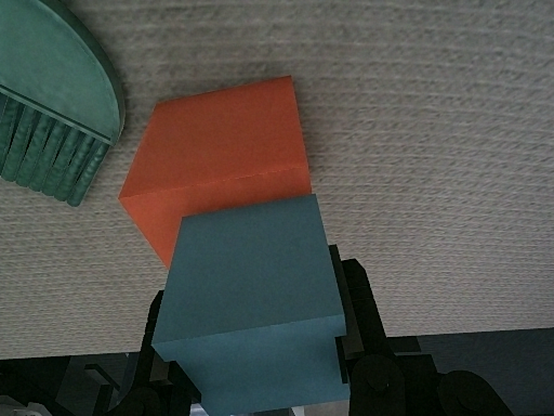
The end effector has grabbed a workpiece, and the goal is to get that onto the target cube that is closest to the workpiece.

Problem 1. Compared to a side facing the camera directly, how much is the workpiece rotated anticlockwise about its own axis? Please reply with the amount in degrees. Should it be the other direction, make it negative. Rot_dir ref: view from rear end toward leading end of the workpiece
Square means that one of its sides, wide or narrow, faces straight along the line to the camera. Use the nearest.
11.4
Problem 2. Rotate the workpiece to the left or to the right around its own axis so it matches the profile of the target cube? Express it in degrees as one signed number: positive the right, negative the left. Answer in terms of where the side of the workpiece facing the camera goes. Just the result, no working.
0.3
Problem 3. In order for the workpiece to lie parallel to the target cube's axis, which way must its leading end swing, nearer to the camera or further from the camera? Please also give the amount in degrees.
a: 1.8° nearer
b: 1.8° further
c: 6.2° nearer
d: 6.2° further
c
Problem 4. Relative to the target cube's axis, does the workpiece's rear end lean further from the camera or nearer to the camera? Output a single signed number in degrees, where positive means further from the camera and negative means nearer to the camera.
-6.2
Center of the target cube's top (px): [235, 243]
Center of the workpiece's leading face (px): [262, 251]
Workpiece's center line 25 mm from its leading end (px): [263, 303]
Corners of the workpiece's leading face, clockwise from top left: [181, 216], [315, 192], [328, 280], [221, 298]
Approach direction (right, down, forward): [-0.05, -0.71, 0.71]
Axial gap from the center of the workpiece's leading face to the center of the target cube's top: 5.7 mm
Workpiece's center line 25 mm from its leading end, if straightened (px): [264, 307]
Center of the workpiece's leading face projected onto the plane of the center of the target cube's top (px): [262, 241]
